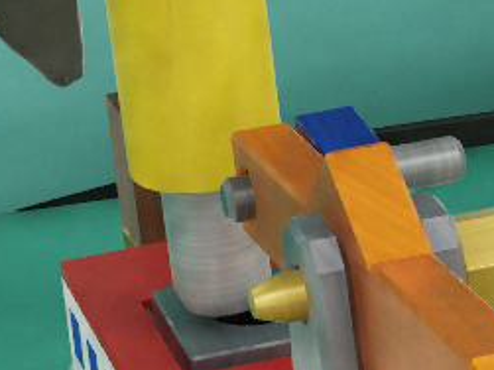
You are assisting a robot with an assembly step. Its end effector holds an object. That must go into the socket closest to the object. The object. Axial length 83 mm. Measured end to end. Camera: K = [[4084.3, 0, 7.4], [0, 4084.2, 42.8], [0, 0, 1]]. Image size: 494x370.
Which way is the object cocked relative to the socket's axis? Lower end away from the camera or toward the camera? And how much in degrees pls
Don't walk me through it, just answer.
0°

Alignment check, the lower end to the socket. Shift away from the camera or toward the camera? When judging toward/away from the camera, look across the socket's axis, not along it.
Away

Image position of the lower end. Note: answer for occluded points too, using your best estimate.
[224, 299]

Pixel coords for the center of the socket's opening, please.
[256, 304]

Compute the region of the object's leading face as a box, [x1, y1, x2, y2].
[180, 280, 269, 318]

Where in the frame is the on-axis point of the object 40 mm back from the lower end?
[190, 38]

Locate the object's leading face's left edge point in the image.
[180, 304]

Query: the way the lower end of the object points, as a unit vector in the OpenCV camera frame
[0.14, 0.93, 0.34]

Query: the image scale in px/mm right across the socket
7.0

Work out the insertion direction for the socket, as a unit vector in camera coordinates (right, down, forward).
[0.12, 0.93, 0.34]

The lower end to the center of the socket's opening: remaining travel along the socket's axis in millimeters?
2.0 mm

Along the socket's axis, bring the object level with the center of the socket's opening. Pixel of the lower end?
[226, 311]
